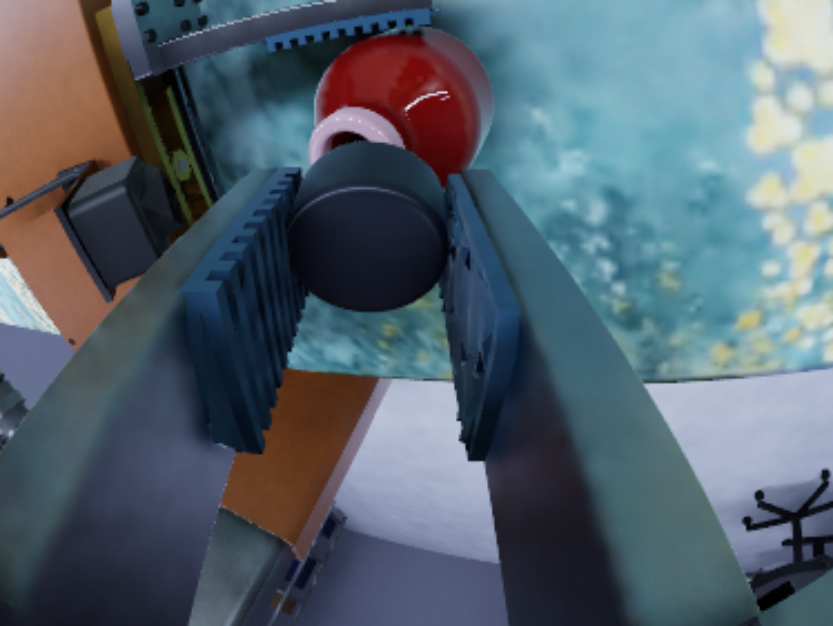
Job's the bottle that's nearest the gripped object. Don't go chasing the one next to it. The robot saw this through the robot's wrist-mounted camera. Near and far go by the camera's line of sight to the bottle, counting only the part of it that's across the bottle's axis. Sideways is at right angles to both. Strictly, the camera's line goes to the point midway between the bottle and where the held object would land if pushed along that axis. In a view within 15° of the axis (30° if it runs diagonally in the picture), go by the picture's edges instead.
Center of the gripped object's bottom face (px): x=370, y=208
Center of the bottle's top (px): x=349, y=164
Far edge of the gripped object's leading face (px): x=332, y=253
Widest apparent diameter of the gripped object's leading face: 147 px
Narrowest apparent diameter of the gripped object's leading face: 123 px
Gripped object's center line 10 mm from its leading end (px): x=367, y=242
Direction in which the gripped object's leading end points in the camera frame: [0.01, -0.66, 0.75]
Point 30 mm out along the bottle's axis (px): x=270, y=243
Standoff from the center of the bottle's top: 15 mm
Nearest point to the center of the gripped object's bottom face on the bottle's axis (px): x=313, y=199
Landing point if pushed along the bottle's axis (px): x=401, y=170
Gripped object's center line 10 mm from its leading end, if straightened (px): x=345, y=239
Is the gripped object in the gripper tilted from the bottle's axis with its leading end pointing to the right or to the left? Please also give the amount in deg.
16° left
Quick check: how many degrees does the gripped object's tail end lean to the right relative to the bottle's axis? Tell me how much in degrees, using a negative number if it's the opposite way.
16
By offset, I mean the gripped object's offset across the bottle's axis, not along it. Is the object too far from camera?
No
